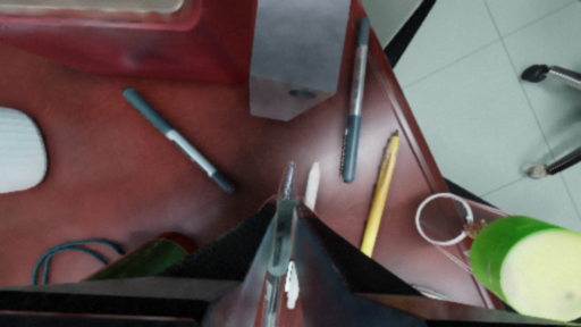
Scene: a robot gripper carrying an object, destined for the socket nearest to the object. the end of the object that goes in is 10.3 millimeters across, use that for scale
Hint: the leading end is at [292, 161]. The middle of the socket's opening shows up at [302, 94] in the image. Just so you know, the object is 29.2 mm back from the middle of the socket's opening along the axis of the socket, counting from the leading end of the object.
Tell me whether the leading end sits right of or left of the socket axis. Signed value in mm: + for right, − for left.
0
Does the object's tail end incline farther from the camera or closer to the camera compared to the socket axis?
farther
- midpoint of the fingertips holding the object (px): [284, 211]
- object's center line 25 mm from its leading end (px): [284, 212]
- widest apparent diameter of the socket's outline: 28 px
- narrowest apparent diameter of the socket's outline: 8 px
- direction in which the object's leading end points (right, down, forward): [0.13, -0.97, -0.19]
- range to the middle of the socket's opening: 8.5 cm
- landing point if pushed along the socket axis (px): [301, 94]
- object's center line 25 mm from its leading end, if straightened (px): [284, 215]
